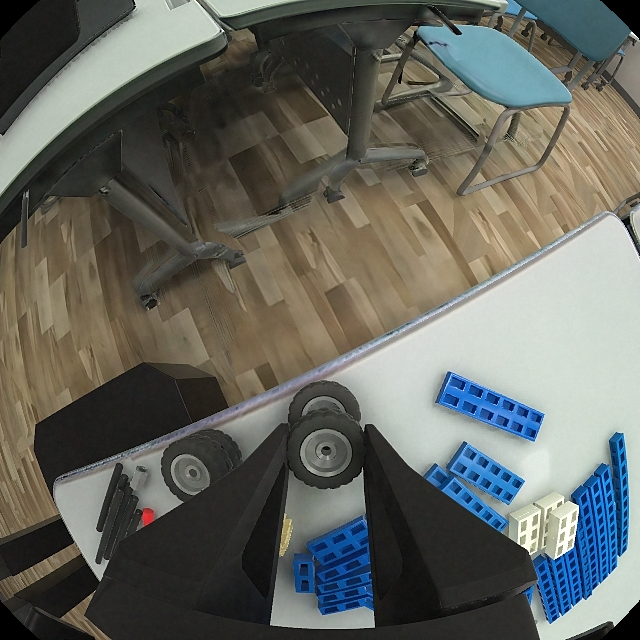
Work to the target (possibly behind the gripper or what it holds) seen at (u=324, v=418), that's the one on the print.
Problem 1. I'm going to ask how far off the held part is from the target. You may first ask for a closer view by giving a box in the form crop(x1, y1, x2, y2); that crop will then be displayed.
crop(220, 340, 400, 520)
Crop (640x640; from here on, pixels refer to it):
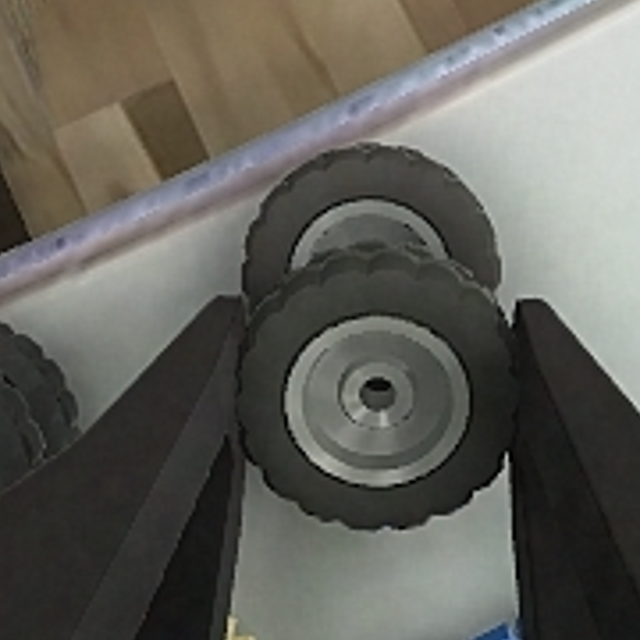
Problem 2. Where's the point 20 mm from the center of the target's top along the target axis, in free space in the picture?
[362, 316]
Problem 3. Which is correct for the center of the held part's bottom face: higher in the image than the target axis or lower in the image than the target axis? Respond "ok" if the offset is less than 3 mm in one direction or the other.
lower
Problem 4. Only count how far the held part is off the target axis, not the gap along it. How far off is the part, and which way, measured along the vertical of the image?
10 mm toward the bottom
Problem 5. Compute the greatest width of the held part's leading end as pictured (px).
266 px
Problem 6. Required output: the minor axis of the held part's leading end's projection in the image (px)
247 px
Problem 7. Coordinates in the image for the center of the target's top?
[369, 279]
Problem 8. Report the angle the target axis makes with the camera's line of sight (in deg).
10 degrees
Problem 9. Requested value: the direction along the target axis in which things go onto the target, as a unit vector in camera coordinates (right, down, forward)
[0.05, 0.16, 0.99]
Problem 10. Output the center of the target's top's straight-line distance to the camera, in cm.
12.0 cm
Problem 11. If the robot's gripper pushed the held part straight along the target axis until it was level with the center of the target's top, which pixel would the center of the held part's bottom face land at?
[380, 361]
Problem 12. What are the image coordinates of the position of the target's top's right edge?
[499, 278]
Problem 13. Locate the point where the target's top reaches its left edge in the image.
[241, 277]
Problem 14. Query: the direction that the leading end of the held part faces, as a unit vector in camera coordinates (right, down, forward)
[0.04, 0.14, 0.99]
